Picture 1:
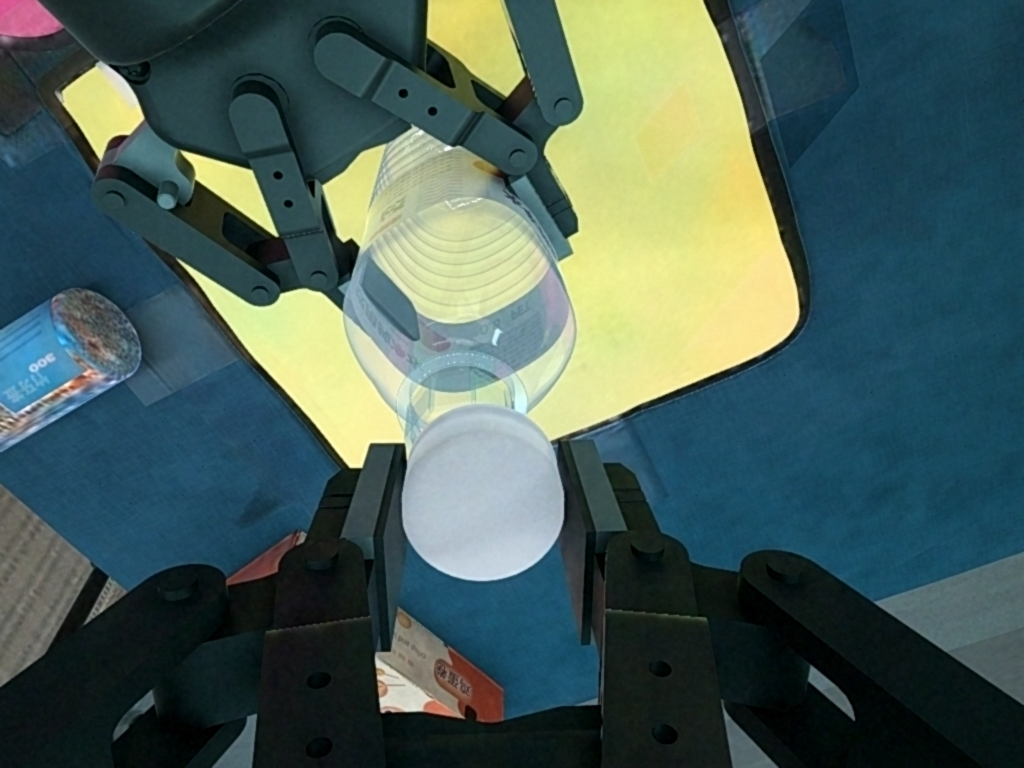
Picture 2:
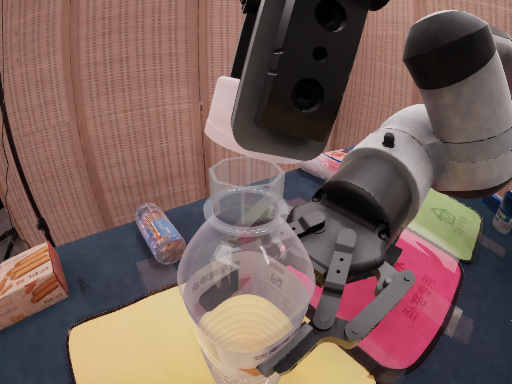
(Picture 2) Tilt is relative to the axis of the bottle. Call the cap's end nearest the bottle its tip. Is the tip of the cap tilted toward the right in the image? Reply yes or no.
no
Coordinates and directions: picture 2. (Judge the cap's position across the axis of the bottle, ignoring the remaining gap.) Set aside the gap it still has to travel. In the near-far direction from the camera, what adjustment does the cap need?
Move it farther from the camera.
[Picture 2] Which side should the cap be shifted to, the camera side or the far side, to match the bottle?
The far side, 3.7 mm.
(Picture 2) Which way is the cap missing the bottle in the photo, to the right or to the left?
It's missing it to the right.
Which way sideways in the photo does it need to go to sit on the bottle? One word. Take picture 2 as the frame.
left
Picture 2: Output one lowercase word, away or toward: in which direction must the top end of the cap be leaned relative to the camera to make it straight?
toward
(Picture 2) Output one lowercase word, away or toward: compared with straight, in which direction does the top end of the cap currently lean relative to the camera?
away
